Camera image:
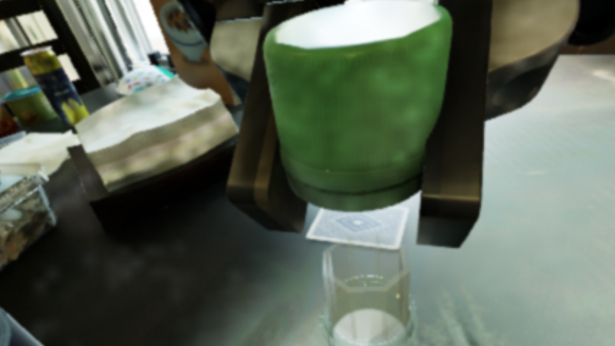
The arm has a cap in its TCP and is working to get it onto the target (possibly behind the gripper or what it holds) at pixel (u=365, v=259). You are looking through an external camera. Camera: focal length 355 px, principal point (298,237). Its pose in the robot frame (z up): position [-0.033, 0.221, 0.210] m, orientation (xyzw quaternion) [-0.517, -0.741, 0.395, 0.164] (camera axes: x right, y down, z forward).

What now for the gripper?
Tilt the cap's top 3 deg away from the viewer, pivoting on its bottom. Shift the cap 3.6 mm away from the viewer. Then guide it straight on.
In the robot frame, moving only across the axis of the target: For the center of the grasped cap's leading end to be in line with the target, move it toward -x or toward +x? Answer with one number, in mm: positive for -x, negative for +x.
3.5
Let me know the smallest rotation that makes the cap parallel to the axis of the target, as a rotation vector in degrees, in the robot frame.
[3, -2, 0]
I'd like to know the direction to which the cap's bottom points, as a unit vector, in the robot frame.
[-0.04, -0.05, -1.00]
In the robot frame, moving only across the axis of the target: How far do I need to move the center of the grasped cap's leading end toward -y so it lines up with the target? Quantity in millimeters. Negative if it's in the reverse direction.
0.8
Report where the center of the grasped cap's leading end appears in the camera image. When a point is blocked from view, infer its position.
(357,168)
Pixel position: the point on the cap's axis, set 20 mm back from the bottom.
(353,44)
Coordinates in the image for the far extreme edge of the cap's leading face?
(355,134)
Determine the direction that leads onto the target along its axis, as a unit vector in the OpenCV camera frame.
[0.17, 0.76, 0.63]
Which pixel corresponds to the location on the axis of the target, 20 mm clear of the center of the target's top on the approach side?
(360,186)
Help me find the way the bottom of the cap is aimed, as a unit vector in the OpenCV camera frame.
[0.14, 0.72, 0.68]
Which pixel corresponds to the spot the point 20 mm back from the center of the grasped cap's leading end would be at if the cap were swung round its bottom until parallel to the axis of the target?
(348,43)
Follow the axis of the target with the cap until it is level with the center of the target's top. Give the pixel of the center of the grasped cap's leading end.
(364,271)
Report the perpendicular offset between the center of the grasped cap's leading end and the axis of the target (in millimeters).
3.6 mm
